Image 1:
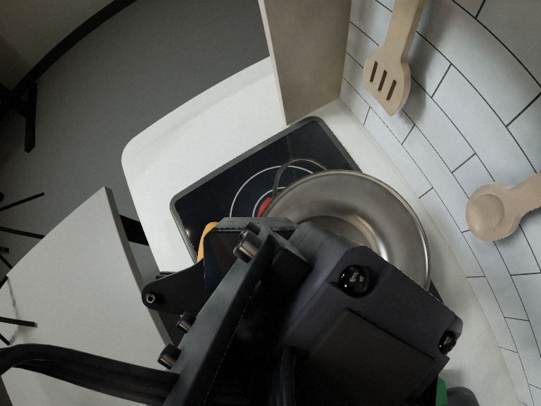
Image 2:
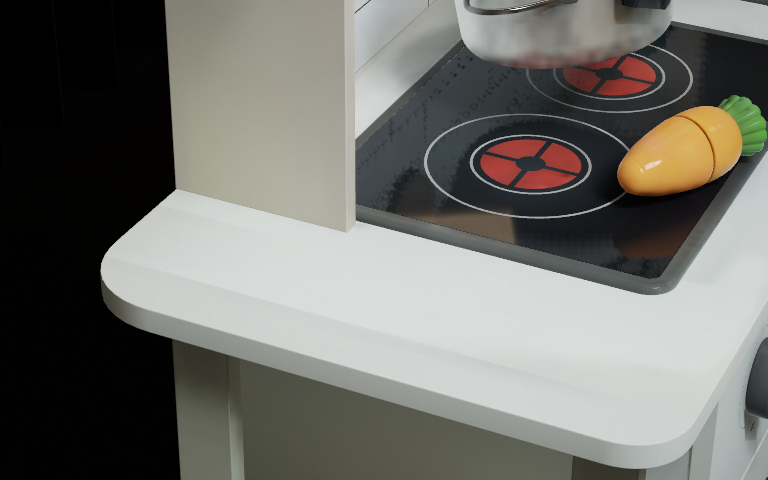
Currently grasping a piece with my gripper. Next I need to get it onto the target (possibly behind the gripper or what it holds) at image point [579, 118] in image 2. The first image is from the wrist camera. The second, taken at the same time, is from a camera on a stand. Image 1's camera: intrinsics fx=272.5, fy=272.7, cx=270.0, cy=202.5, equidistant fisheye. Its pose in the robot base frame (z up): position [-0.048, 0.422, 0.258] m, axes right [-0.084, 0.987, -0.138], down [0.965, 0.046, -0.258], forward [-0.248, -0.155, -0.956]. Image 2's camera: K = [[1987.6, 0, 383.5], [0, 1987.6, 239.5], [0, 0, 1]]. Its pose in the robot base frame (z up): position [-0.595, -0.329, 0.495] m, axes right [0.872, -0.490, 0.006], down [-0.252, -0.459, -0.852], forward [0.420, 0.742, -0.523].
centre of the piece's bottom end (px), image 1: (326, 269)
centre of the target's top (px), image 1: (309, 270)
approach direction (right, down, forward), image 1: [0.14, 0.26, 0.96]
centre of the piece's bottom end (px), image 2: (568, 40)
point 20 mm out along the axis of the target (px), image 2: (581, 84)
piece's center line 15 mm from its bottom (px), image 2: (565, 12)
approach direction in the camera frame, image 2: [-0.01, 0.85, 0.52]
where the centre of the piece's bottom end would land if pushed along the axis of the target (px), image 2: (564, 109)
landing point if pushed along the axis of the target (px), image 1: (323, 270)
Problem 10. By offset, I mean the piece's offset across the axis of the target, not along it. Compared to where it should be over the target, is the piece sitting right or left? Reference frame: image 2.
left
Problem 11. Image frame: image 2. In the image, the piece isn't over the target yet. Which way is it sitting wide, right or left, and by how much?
Left, 7.9 mm
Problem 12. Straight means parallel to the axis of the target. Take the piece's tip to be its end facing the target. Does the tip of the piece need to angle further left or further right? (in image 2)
Further left
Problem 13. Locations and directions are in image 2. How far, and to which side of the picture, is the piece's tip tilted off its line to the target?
9.2° to the right
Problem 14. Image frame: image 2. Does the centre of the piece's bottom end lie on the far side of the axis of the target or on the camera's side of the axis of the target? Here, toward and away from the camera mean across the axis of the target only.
far side
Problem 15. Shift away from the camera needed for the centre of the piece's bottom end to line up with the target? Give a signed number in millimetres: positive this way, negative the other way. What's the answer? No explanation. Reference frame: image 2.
-9.8
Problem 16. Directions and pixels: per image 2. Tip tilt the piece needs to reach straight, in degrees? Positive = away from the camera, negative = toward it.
+8.3°
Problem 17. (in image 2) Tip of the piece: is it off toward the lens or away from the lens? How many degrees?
Toward the lens, 8.3°
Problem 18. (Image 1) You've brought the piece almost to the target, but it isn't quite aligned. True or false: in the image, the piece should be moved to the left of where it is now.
True
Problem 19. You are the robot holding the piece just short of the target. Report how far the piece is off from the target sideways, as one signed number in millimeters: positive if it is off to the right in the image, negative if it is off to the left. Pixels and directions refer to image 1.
+12.6 mm
